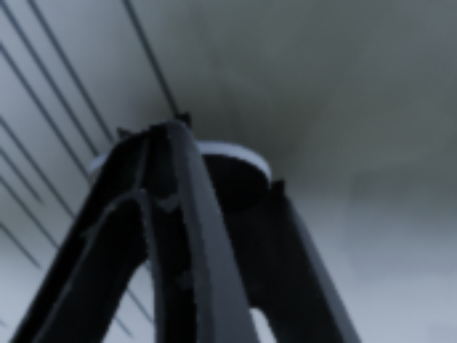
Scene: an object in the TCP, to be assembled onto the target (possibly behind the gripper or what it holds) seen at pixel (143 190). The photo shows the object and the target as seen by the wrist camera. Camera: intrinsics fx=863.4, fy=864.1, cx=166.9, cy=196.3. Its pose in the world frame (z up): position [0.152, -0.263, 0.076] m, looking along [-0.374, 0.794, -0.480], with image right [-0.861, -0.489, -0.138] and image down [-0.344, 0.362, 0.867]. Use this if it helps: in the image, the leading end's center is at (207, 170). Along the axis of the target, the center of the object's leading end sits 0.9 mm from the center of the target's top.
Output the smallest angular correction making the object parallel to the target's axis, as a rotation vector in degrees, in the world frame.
[-3, 5, 0]
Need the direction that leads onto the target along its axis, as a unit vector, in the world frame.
[0.00, 0.00, -1.00]
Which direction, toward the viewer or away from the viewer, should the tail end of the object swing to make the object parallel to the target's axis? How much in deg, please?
Away, 1.0 deg
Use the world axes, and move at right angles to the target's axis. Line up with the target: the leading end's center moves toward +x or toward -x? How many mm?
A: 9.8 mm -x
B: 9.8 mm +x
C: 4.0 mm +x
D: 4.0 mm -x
C
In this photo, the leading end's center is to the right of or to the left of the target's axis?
Right
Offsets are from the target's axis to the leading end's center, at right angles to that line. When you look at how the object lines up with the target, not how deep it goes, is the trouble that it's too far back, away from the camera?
No
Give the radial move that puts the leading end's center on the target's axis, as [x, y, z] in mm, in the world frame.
[4.0, 14.8, 0.0]
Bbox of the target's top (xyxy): [86, 160, 200, 218]
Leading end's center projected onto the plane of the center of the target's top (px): (208, 165)
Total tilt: 6.0 deg
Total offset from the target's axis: 15.3 mm
